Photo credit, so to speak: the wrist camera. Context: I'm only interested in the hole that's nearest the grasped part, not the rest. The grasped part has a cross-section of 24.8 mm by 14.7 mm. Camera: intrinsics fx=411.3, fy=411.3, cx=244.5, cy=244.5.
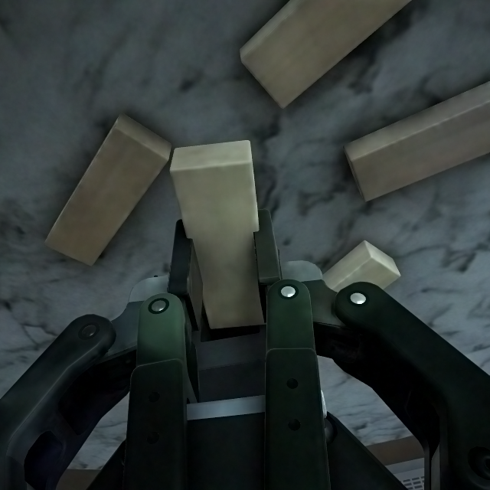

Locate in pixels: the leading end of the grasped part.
[239, 313]
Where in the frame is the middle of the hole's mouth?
[229, 322]
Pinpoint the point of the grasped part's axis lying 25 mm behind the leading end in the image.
[231, 271]
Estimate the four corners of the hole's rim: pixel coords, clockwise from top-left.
[201, 314], [257, 304], [260, 332], [200, 342]
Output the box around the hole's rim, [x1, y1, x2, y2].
[200, 304, 260, 342]
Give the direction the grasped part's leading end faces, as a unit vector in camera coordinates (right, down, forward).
[0.11, 0.76, 0.64]
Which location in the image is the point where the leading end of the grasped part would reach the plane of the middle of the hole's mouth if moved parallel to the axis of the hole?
[241, 319]
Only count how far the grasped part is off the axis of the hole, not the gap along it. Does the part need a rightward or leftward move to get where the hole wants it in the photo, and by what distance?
Leftward, 5.2 mm
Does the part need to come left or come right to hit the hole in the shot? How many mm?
Left, 5.2 mm
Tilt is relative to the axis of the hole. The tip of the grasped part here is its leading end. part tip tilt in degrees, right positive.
-6
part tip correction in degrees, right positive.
6
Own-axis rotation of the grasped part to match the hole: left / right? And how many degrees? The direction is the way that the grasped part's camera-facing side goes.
1° right
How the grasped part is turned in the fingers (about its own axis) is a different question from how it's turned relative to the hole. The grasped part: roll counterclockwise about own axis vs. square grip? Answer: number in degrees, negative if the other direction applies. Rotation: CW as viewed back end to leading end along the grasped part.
-1
